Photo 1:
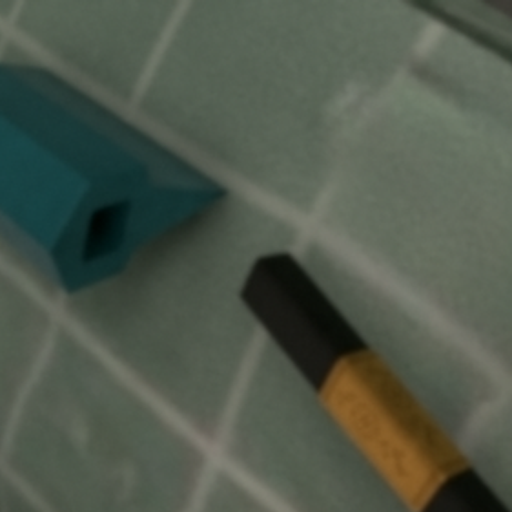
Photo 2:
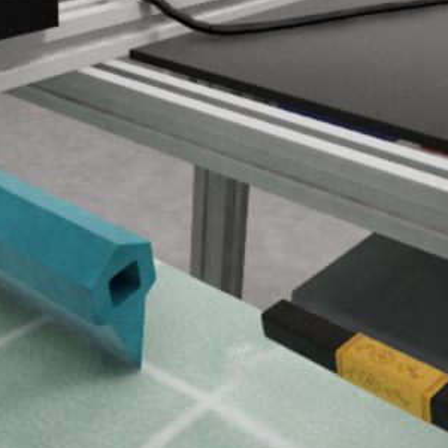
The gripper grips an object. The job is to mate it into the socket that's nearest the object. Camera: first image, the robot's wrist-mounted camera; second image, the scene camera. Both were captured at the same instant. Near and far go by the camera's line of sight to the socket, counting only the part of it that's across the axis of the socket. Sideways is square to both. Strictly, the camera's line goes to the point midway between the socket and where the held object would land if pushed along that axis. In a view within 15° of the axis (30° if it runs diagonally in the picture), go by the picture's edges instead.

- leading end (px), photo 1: (262, 271)
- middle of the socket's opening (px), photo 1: (106, 230)
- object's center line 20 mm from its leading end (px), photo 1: (356, 385)
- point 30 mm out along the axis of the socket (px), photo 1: (246, 338)
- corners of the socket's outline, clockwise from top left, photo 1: (91, 210), (133, 197), (121, 249), (80, 264)
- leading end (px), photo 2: (272, 316)
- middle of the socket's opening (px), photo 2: (125, 283)
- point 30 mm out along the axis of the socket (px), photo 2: (246, 347)
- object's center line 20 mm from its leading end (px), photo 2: (358, 359)
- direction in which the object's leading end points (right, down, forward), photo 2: [-0.64, -0.21, 0.74]
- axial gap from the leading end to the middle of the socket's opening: 29.1 mm
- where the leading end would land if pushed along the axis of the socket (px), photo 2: (155, 259)
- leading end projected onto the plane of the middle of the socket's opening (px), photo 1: (121, 170)
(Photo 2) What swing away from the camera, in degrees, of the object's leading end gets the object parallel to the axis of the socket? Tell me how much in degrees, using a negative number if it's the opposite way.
-12
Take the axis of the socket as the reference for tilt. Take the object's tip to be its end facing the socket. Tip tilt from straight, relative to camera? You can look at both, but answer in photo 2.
12° away from the camera.
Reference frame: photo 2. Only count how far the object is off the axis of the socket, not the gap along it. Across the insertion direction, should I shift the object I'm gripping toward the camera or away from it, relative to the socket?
I should shift it toward the camera.
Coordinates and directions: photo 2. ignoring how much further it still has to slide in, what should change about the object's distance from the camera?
make it closer
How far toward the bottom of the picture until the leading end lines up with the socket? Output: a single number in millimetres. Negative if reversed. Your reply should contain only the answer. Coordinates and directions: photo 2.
7.0
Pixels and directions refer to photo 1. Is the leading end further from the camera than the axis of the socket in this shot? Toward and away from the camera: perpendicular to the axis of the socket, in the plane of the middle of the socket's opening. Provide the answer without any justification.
no
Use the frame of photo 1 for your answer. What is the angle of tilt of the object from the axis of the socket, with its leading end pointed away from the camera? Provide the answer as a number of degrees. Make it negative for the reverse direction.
2
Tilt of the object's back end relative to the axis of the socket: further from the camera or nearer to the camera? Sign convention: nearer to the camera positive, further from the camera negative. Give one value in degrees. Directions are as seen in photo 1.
2
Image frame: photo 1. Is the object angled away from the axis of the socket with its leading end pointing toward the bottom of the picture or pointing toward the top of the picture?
up
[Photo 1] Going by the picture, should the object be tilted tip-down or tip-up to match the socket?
tip-down
